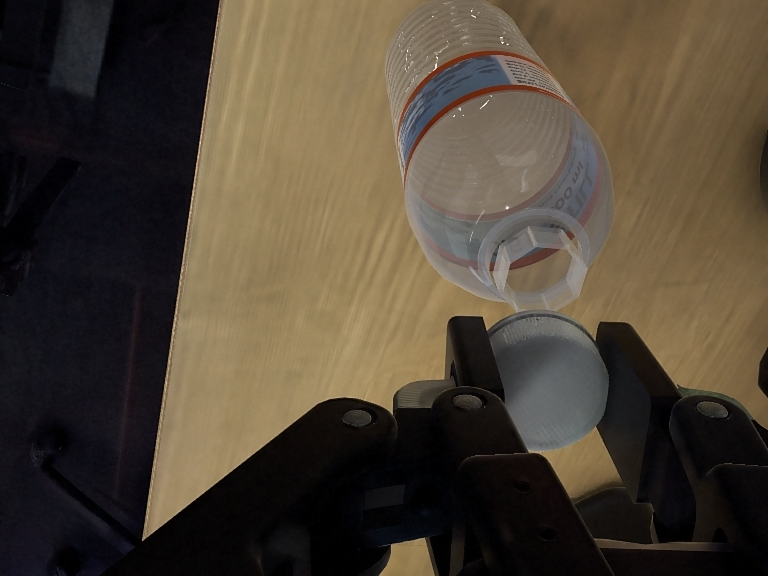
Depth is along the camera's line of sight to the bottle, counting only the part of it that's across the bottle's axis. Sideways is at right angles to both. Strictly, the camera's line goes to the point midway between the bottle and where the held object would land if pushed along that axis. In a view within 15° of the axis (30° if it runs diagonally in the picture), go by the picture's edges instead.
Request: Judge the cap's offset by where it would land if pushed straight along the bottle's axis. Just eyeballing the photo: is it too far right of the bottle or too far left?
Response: It's too far left.
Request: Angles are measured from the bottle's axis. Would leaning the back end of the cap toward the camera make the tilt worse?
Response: Yes
